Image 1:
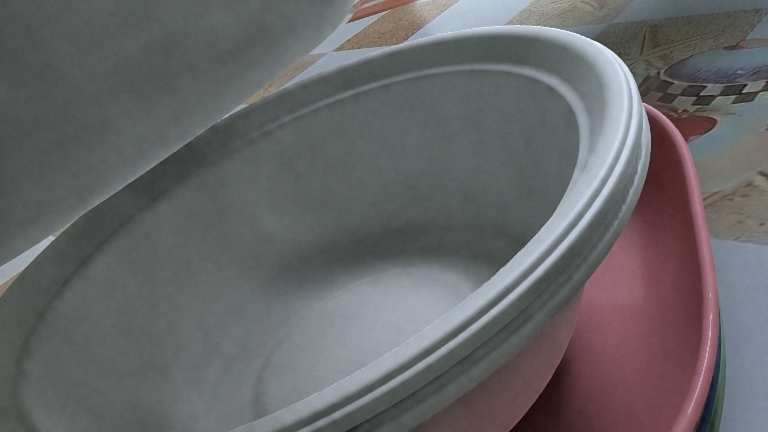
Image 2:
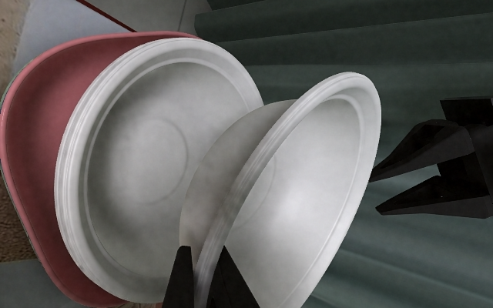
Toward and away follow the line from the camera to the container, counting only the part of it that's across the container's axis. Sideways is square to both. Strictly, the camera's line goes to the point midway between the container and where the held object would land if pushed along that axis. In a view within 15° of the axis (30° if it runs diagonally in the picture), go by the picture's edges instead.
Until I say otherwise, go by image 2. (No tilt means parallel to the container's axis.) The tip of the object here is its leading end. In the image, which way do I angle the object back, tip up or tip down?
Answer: Tip down
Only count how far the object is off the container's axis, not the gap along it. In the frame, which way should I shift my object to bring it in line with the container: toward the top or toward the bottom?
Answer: top
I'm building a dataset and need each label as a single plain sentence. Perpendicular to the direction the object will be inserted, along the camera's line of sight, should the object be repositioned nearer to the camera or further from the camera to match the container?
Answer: It should be repositioned nearer to the camera.
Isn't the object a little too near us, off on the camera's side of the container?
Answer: No
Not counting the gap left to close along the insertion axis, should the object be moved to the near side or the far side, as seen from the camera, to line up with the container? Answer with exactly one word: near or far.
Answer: near
